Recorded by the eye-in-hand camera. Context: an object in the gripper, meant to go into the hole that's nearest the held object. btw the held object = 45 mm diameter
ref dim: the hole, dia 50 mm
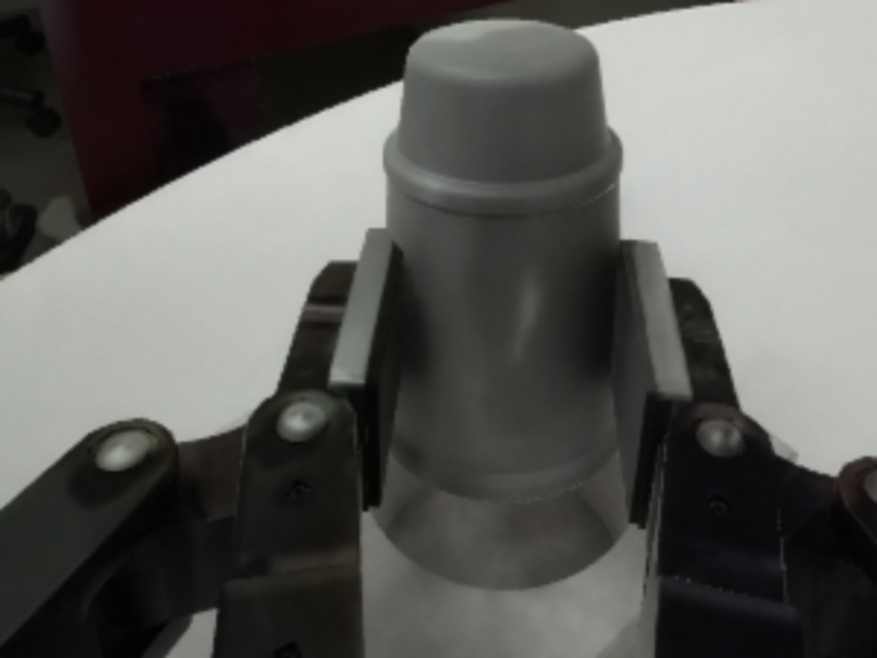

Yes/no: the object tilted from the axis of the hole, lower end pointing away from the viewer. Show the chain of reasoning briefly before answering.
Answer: If it were straight, the object would be seen about 40° from end-on
It's seen about 49° from end-on
Its rear end leans 49 - 40 = 9° away from the viewer, so its lower end points toward the viewer
=> no

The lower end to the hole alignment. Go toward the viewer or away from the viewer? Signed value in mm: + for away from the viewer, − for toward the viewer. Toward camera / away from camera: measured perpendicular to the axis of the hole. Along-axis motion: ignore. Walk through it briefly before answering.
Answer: Lower end at (502, 407), hole at (502, 448)
Gap along the axis ≈ 5.5 mm
Pushed straight in, it lands at (502, 428)
Its miss has a component of 19.9 px away from the viewer
Scale that way ≈ 4.77 px/mm
Offset = 19.9 / 4.77 = 4.2 mm
=> -4.2

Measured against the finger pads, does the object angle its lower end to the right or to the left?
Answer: right

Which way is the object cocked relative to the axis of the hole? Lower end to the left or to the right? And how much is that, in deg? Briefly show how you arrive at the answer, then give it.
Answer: Lower end at (502, 407)
50 mm back along its center line: (506, 150)
If it were straight, that would be at (509, 177)
The difference has a component of 3.7 px to the left
At about 6.48 px/mm, that's 3.7 / 6.48 = 0.6 mm
Its rear end leans asin(0.6 / 50) = 1° that way, so its lower end points to the right
=> 1° right

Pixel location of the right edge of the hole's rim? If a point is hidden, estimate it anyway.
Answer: (644, 453)

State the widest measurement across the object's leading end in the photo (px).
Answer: 254

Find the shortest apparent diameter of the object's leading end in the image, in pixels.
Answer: 179

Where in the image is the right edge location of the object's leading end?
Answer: (629, 410)

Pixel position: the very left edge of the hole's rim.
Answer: (360, 443)
